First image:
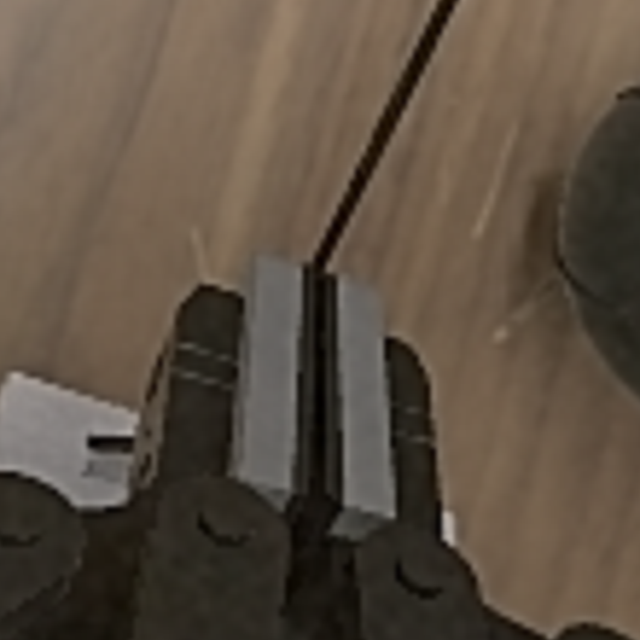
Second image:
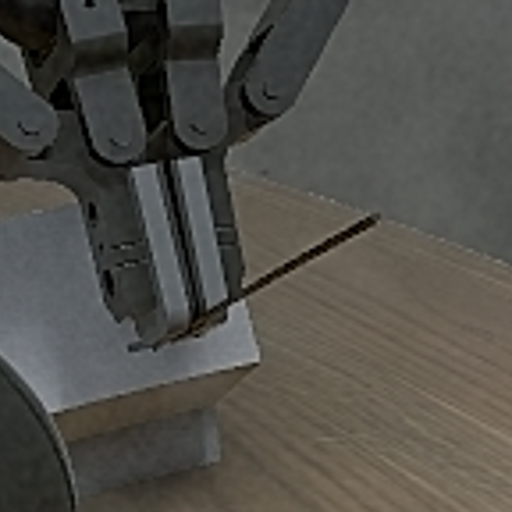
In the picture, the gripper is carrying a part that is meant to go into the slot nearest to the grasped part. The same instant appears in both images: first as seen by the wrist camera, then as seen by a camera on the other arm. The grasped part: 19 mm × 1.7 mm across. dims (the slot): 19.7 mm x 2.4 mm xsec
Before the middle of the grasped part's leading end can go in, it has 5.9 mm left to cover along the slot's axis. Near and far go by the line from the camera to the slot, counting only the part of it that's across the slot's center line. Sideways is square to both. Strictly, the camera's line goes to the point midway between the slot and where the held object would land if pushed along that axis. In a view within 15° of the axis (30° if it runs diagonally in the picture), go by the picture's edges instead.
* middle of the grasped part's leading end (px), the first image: (157, 454)
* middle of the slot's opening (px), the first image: (160, 490)
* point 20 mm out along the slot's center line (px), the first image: (221, 396)
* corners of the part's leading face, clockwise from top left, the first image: (82, 445), (226, 451), (229, 462), (84, 456)
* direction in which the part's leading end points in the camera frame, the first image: [-0.33, 0.71, 0.62]
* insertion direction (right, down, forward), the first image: [-0.39, 0.62, 0.68]
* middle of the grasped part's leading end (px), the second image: (182, 332)
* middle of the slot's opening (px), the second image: (166, 339)
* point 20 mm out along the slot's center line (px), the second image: (185, 316)
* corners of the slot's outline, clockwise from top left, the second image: (125, 344), (203, 326), (206, 335), (128, 353)
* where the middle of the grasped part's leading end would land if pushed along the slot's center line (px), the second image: (177, 339)
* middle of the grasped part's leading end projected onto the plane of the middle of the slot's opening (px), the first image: (140, 480)

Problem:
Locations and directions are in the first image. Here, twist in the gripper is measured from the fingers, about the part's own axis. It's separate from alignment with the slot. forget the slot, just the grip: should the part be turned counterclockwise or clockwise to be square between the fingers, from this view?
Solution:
clockwise

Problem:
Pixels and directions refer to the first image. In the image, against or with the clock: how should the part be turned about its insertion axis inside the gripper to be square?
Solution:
with the clock

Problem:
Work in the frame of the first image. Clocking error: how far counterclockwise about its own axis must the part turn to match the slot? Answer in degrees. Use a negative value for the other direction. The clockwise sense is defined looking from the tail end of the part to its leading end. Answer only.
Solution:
-16

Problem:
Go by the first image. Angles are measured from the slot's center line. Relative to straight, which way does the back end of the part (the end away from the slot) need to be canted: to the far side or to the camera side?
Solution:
Camera side

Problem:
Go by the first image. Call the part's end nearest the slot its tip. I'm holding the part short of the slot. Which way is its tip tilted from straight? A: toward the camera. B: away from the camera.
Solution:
A

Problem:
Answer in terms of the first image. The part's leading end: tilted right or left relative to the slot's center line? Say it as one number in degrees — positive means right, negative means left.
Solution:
6

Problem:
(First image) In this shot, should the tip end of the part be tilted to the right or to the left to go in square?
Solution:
It should be tilted to the left.

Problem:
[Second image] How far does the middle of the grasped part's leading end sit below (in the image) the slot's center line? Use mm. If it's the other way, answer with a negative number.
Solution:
-0.3

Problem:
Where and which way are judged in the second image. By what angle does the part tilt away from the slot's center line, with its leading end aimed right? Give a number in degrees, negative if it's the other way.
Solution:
-6

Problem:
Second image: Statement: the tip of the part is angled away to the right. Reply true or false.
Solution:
false
